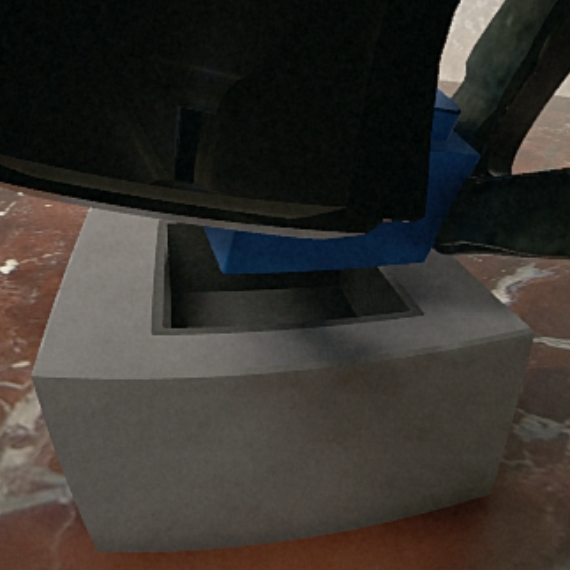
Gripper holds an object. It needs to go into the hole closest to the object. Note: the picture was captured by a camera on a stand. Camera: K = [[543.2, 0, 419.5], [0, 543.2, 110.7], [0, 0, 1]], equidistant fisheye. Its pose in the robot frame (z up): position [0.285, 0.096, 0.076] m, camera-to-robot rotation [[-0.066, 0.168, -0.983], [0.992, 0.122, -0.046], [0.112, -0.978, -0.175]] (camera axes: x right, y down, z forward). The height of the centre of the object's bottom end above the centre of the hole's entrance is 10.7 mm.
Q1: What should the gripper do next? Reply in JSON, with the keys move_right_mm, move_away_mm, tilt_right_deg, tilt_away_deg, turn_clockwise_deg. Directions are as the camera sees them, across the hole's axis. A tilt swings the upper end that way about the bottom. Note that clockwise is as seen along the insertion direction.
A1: {"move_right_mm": -2.6, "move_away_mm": -1.5, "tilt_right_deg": -15, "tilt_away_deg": 12, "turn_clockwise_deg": 15}

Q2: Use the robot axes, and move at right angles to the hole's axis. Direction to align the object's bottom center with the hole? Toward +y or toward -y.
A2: -y

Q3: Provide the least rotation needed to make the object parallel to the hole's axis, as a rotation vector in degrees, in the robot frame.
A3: [18, -7, 0]

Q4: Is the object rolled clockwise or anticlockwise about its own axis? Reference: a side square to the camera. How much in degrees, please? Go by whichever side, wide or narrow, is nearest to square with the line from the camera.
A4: Anticlockwise, 34°

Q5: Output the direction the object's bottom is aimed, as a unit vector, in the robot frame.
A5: [-0.12, -0.31, -0.94]

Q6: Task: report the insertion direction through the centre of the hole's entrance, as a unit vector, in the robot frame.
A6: [0.00, 0.00, -1.00]

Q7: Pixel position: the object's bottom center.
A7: (289, 198)

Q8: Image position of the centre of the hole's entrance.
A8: (271, 264)

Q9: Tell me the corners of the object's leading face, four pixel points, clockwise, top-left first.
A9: (168, 133), (332, 149), (425, 263), (222, 275)

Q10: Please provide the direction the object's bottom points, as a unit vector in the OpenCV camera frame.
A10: [-0.40, 0.87, 0.29]

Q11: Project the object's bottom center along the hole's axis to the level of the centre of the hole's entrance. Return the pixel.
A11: (287, 260)
